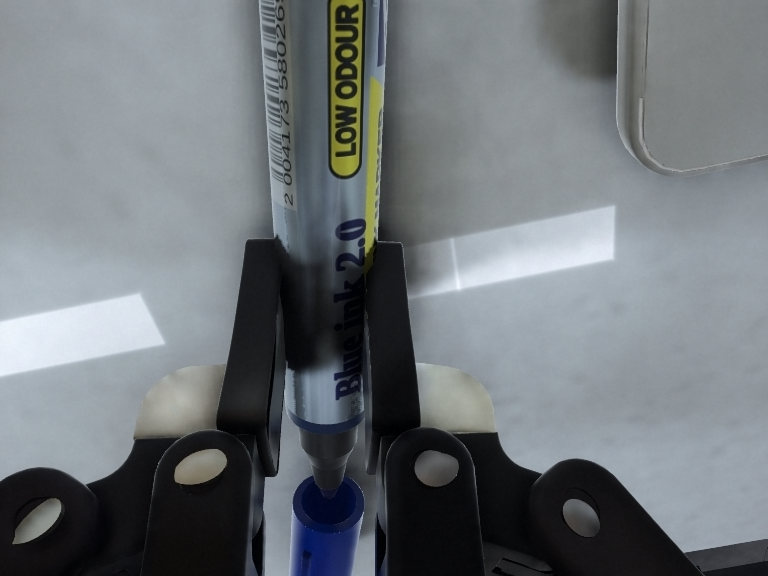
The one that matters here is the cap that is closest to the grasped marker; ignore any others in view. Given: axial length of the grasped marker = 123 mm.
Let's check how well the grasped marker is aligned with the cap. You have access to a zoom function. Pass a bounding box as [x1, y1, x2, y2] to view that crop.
[250, 410, 400, 560]
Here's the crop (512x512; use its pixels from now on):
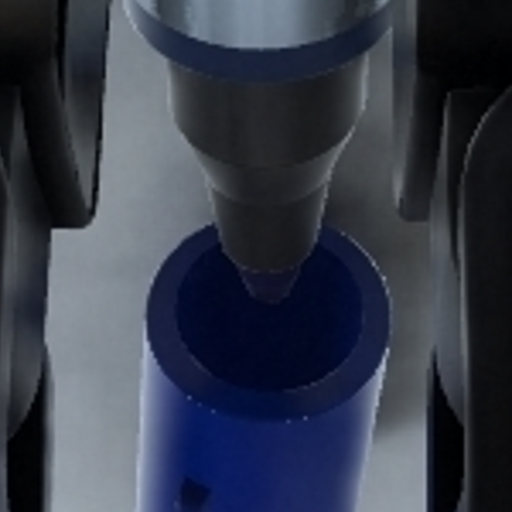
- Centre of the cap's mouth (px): (270, 308)
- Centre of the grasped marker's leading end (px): (269, 297)
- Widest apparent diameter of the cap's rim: 189 px
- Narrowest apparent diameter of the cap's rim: 160 px
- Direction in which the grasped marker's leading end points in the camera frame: [-0.05, 0.85, 0.53]
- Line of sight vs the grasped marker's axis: 38 degrees
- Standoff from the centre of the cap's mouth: 1.0 mm
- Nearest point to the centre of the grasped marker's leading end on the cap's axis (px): (271, 299)
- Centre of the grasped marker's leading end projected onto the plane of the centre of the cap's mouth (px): (268, 306)
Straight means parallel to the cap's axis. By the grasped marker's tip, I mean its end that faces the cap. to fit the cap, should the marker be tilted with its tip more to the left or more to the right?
left
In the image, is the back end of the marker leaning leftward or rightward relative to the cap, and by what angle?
Leftward, 5°
